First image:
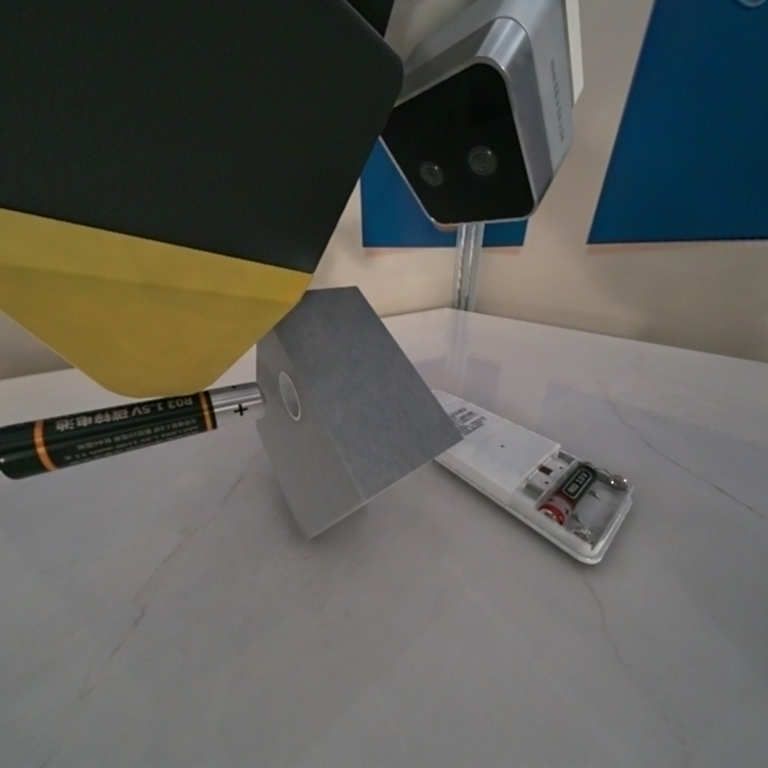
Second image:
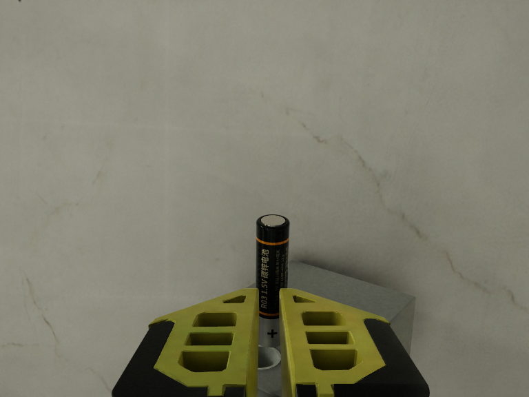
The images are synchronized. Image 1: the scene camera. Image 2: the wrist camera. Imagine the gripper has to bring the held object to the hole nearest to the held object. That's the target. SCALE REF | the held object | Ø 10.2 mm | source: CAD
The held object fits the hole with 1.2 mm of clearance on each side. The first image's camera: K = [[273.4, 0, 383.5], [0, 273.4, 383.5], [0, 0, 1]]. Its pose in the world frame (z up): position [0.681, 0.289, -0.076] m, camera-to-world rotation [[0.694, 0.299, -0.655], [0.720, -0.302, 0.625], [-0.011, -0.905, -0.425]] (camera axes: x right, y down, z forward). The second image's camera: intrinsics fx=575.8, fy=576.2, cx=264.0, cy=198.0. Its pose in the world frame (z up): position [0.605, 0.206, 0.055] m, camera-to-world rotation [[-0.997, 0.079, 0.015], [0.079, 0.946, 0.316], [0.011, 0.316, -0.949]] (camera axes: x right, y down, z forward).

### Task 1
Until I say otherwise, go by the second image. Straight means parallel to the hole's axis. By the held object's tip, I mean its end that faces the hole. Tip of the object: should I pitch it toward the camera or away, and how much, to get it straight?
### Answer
Toward, 4.9°

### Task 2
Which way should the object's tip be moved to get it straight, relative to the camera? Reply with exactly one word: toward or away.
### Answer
toward

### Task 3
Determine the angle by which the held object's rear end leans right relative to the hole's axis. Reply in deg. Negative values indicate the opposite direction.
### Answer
0.4
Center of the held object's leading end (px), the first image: [264, 398]
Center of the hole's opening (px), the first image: [289, 396]
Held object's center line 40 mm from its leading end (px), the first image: [45, 445]
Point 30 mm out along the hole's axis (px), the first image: [155, 437]
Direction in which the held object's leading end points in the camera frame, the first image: [0.78, -0.19, 0.59]
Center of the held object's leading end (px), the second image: [270, 341]
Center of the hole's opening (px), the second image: [259, 356]
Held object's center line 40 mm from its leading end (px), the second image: [272, 233]
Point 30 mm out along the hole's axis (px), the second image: [260, 275]
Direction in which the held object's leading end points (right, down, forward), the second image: [-0.02, 0.92, 0.40]
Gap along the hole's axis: 5.8 mm
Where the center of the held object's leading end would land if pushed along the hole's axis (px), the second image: [269, 356]
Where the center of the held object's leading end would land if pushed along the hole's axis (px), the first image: [284, 392]
